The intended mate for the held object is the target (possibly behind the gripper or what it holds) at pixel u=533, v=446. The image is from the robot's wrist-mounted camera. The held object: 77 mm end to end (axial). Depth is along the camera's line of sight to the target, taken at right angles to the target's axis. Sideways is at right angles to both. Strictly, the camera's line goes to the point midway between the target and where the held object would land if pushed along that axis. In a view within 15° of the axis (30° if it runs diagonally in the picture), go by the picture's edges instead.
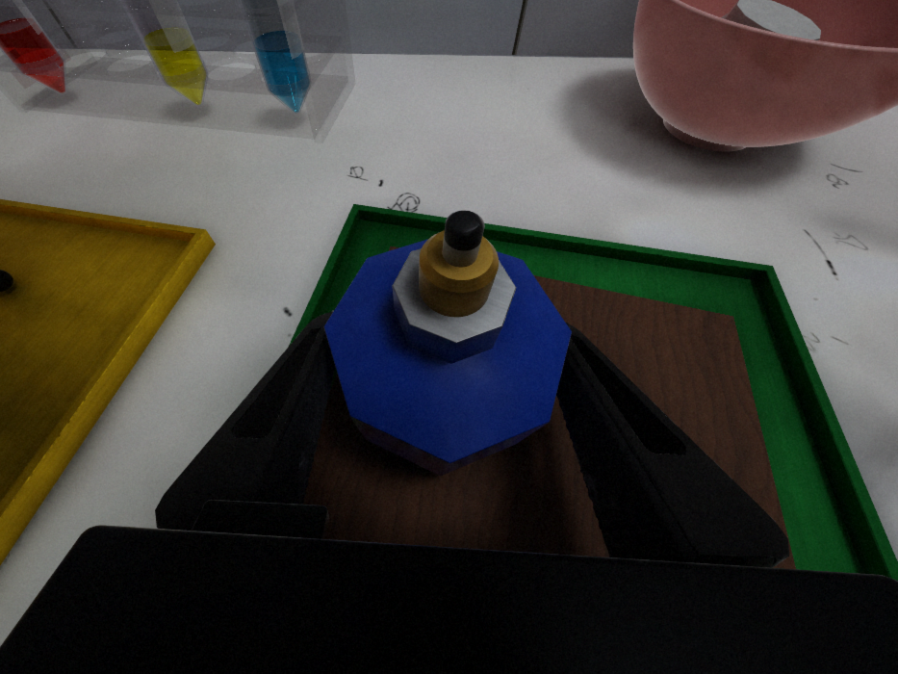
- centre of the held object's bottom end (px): (439,370)
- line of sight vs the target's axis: 21°
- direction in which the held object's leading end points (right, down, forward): [0.02, 0.50, 0.87]
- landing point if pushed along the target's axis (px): (437,378)

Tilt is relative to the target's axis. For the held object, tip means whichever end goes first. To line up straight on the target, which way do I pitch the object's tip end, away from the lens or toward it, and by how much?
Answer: Toward the lens, 3°

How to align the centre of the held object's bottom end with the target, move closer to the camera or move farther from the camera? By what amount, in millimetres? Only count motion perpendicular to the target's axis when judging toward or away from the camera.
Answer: closer, 3.0 mm

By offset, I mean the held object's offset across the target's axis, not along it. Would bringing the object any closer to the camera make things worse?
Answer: No
